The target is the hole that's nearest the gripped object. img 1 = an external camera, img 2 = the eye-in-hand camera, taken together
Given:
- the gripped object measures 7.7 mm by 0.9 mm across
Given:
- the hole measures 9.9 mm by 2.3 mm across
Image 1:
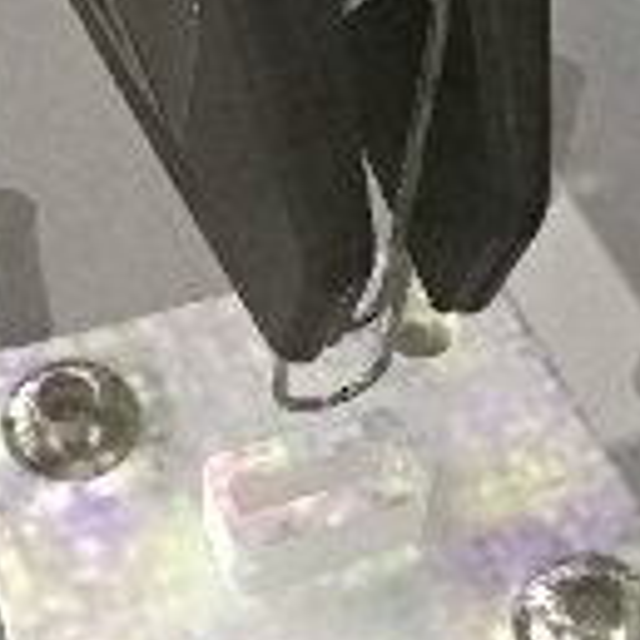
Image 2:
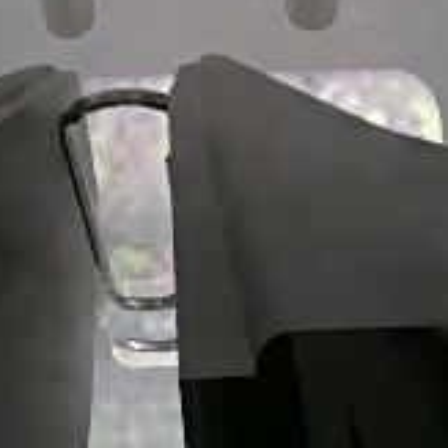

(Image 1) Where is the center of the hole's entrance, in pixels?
[316, 475]

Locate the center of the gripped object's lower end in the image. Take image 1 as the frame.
[327, 405]

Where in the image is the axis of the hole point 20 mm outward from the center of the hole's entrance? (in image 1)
[328, 260]

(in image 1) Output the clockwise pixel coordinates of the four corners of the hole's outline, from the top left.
[230, 484], [386, 436], [401, 466], [243, 515]

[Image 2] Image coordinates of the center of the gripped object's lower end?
[164, 348]

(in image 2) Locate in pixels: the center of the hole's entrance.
[195, 290]

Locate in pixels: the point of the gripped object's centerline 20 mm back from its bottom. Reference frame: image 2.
[138, 225]

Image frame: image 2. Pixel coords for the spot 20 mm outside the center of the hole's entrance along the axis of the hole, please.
[190, 180]

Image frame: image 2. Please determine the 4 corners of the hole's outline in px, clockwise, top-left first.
[125, 276], [265, 272], [267, 304], [125, 309]

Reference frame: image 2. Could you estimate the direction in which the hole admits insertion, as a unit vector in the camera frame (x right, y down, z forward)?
[0.01, 0.55, 0.83]

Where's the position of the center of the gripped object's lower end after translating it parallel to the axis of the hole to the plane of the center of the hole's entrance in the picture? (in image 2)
[164, 351]

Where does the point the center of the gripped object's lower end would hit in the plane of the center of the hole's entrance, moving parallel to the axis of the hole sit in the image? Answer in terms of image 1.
[327, 411]

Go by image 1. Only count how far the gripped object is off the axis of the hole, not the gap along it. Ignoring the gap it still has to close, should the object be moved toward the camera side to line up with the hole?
Yes

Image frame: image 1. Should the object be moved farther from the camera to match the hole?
No

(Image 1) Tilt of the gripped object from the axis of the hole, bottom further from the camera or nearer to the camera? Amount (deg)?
Further, 3°

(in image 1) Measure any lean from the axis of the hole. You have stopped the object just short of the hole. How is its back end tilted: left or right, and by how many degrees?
Right, 3°

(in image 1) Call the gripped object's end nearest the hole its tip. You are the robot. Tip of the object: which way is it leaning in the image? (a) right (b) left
b

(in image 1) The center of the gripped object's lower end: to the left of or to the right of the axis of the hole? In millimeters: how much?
Right, 0.4 mm

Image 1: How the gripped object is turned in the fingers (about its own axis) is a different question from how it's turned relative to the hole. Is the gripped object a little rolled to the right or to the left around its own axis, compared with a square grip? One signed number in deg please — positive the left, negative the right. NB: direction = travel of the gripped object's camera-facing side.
0
